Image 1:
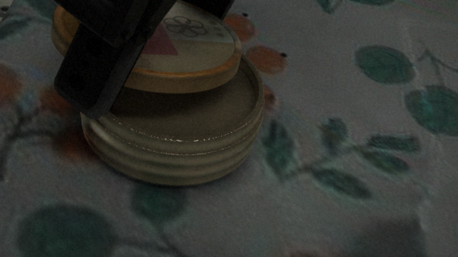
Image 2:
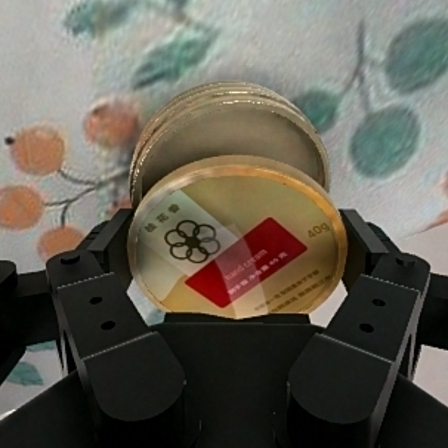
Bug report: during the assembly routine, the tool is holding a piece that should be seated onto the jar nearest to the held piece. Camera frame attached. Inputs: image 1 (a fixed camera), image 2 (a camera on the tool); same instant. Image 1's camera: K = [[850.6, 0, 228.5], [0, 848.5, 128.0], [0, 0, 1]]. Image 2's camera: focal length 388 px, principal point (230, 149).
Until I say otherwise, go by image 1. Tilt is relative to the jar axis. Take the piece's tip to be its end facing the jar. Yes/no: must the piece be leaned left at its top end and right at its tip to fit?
yes
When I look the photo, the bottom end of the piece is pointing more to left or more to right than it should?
left
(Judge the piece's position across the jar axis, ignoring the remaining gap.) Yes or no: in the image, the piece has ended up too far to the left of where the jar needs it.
Yes
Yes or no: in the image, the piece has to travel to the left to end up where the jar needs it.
No
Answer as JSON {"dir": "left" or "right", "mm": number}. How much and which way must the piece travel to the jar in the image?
{"dir": "right", "mm": 13}
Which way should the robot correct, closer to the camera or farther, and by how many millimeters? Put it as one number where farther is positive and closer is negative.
-8 mm
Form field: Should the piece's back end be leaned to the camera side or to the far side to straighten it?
The back end should be leaned 11° to the camera side.
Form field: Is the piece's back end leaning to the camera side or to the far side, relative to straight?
The back end leans 11° to the far side.
